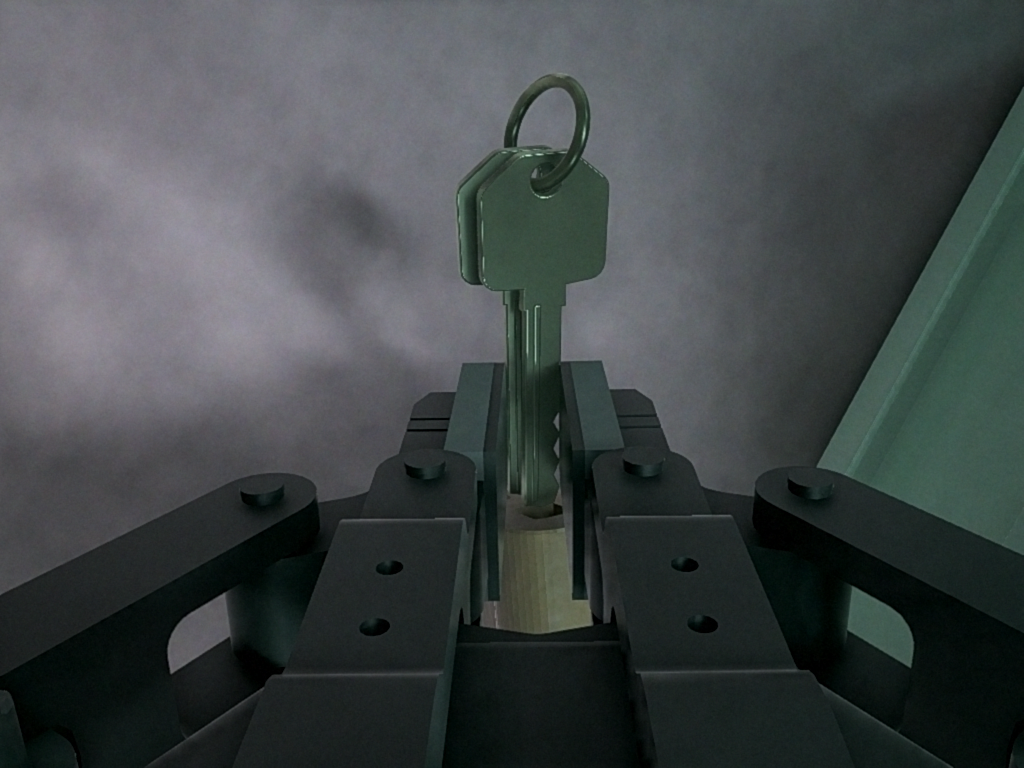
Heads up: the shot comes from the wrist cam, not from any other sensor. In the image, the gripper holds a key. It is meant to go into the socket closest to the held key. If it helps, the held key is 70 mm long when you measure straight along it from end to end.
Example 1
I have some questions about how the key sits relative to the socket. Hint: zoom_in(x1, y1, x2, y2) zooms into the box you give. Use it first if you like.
zoom_in(390, 350, 640, 600)
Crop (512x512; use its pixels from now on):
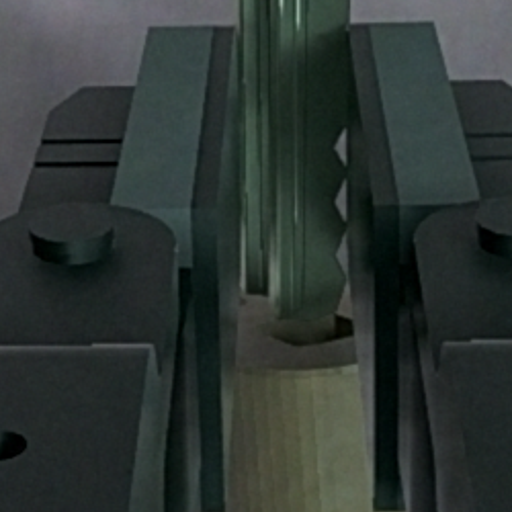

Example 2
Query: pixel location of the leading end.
(289, 305)

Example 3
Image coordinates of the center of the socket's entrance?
(313, 328)

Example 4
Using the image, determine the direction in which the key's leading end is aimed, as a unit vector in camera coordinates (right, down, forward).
[0.01, 0.89, 0.45]

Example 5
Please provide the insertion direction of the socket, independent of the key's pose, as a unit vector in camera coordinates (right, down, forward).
[0.08, 0.97, 0.22]

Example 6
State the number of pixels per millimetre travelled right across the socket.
11.9

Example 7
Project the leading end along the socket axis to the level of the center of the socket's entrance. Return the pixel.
(291, 329)

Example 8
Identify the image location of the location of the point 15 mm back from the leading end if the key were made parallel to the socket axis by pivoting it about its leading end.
(276, 132)

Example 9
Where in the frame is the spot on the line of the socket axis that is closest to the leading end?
(311, 304)

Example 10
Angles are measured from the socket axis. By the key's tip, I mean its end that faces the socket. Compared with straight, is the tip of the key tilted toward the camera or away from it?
The tip is tilted 15° away from the camera.

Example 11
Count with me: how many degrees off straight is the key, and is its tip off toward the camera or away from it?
15 degrees, away from the camera.

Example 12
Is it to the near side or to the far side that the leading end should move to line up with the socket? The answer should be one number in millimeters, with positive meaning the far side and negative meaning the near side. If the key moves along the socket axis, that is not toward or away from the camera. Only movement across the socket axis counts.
0

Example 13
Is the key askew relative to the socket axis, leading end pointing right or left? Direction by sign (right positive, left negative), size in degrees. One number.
-4

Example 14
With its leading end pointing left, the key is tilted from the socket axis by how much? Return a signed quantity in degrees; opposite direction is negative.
+4
